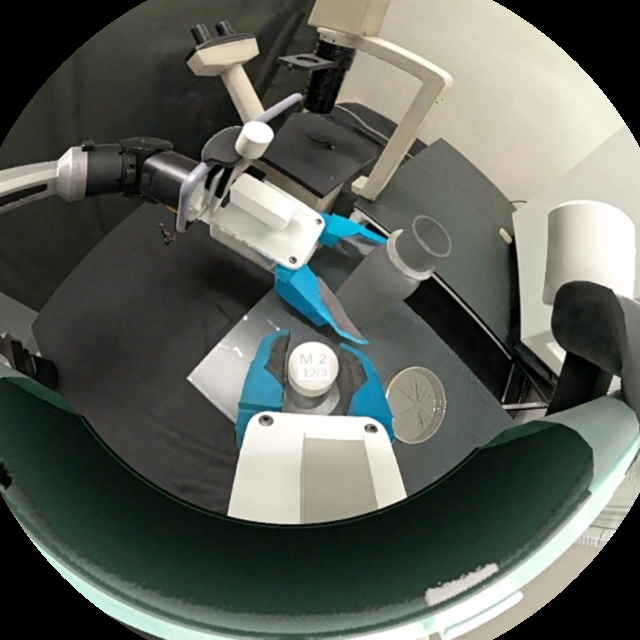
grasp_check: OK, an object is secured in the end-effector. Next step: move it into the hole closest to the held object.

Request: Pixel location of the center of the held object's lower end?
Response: x=311, y=373
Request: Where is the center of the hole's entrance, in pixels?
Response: x=307, y=386
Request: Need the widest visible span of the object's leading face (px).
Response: 47
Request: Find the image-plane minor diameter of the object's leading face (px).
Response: 45
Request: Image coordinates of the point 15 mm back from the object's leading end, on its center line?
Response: x=312, y=369
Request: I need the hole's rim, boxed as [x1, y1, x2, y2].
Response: [284, 363, 329, 409]
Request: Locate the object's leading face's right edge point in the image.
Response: x=334, y=372
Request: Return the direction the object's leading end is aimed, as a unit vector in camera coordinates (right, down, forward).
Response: [-0.09, 0.44, 0.89]
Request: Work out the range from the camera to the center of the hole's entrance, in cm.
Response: 24.0 cm
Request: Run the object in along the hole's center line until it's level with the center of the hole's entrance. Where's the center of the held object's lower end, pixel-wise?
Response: x=306, y=374
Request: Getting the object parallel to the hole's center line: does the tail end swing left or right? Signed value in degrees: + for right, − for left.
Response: 9
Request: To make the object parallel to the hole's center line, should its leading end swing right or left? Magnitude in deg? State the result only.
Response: 9° left
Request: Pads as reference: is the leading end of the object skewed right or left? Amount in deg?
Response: 1° right
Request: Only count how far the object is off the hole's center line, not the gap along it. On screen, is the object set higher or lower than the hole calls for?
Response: higher
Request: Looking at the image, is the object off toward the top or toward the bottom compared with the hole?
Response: It's off toward the top of the image.
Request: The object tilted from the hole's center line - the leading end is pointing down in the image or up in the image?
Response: Down
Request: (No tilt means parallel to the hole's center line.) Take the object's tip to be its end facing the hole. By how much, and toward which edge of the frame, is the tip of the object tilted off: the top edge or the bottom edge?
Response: 10° toward the bottom edge
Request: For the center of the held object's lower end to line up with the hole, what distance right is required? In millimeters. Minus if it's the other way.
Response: 0.8
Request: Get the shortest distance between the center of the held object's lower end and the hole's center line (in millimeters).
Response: 11.2
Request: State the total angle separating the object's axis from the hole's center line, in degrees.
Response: 14
